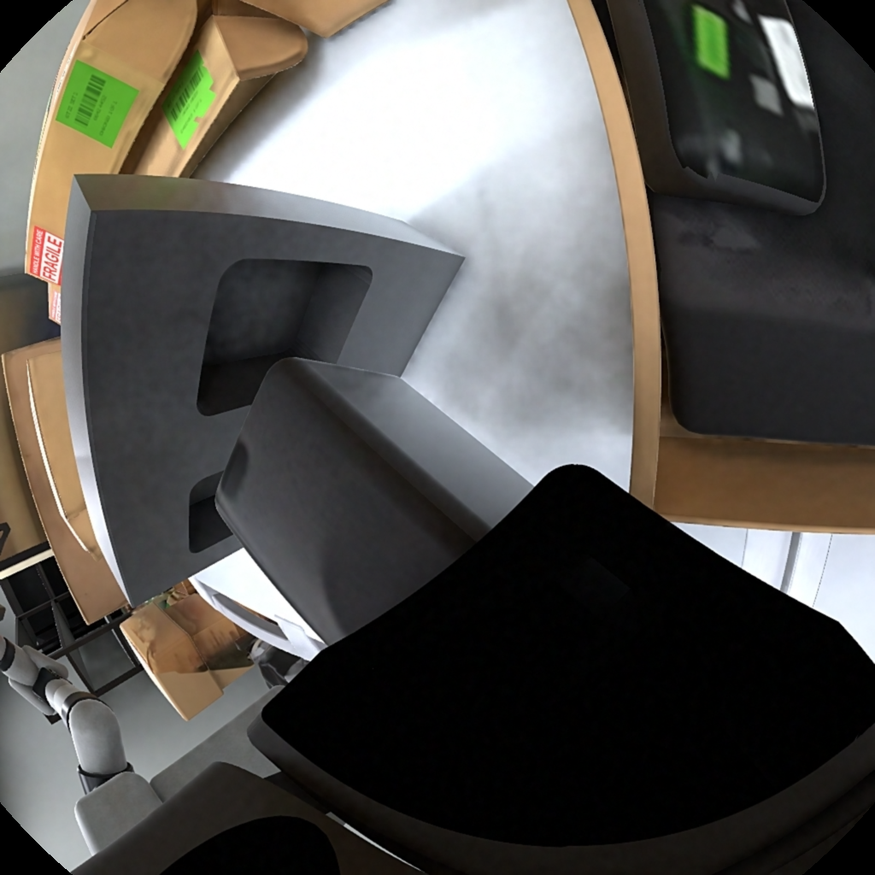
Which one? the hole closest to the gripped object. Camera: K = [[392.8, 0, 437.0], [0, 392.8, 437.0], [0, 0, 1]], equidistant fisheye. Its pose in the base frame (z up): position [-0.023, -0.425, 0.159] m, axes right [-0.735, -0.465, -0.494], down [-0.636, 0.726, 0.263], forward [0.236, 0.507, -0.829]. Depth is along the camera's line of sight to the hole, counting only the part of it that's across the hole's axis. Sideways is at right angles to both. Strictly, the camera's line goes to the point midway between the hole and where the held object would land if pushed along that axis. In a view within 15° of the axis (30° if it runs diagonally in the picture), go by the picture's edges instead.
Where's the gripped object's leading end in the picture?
(305, 431)
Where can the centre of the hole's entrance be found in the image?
(287, 336)
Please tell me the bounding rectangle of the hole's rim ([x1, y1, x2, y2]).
[194, 258, 378, 421]
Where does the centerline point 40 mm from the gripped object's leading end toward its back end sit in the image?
(415, 536)
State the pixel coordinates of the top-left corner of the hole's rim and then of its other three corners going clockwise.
(225, 258), (378, 267), (328, 384), (194, 421)
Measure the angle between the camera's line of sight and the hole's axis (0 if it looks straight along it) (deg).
50 degrees
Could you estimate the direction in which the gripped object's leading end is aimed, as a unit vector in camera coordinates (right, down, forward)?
[-0.74, -0.61, 0.30]
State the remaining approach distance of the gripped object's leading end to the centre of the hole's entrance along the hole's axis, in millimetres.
27.0 mm
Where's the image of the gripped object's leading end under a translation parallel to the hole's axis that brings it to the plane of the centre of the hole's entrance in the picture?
(252, 373)
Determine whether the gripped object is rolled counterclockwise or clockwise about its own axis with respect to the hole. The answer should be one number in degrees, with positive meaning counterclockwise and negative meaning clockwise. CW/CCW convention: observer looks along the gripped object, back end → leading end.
-15
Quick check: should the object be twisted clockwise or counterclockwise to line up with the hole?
counterclockwise
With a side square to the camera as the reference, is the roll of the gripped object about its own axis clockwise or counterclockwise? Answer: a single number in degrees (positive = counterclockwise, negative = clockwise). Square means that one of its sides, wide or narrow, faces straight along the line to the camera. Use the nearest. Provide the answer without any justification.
30
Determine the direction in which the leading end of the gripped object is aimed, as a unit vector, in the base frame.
[1.00, 0.06, -0.04]
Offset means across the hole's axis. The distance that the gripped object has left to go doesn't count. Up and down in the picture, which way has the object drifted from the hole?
Down
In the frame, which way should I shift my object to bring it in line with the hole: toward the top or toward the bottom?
top
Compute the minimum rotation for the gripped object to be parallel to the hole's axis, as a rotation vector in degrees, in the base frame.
[0, -3, -3]
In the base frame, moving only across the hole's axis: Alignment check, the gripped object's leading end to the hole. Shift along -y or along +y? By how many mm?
-y, 11.7 mm
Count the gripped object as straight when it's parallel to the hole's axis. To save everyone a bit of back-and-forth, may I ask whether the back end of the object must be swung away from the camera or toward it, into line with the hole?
Away
